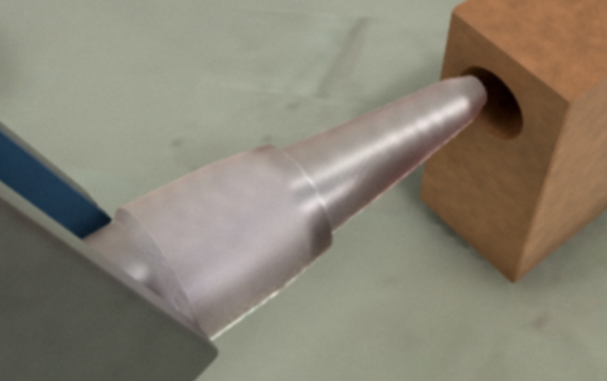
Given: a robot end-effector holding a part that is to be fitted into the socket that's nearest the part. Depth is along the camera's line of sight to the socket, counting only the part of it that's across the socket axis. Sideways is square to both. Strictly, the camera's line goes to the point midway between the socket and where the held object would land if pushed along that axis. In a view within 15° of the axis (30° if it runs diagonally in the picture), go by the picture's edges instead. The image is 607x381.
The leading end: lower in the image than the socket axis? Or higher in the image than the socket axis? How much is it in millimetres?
3.0 mm higher
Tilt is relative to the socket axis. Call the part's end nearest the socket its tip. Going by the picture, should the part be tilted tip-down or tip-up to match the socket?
tip-up
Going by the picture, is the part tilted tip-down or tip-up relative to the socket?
tip-down
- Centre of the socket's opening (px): [490, 103]
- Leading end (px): [476, 89]
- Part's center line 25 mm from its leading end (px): [350, 162]
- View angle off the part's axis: 57.0°
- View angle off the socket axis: 56.0°
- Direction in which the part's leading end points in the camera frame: [0.80, -0.42, 0.42]
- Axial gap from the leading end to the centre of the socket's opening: 1.2 mm
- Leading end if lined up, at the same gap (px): [484, 106]
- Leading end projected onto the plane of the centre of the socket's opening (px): [481, 85]
